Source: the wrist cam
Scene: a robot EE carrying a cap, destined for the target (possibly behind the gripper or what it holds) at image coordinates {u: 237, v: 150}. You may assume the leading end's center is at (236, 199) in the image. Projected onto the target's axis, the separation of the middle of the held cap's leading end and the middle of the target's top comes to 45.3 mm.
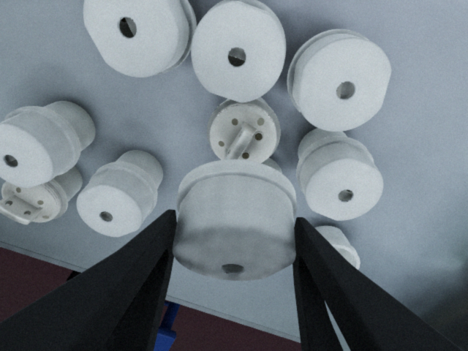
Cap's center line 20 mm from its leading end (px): (234, 241)
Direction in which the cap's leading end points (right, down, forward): [0.05, -0.75, 0.66]
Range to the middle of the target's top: 15.8 cm
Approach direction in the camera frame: [0.07, -0.51, 0.86]
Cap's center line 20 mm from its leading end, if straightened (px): (233, 230)
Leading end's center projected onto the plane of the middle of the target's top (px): (241, 154)
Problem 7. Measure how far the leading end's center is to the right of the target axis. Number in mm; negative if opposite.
2.7
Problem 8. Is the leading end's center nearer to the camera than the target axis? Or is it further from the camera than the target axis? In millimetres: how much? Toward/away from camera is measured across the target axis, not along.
1.8 mm further
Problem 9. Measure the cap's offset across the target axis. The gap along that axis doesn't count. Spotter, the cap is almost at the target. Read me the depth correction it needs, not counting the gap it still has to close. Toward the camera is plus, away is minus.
+1.8 mm
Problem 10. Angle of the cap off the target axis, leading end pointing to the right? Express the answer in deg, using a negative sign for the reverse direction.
-3
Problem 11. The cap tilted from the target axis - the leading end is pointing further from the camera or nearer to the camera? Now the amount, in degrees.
18 degrees nearer
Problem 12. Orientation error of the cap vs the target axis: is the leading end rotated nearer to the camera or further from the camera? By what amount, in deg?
18 degrees nearer
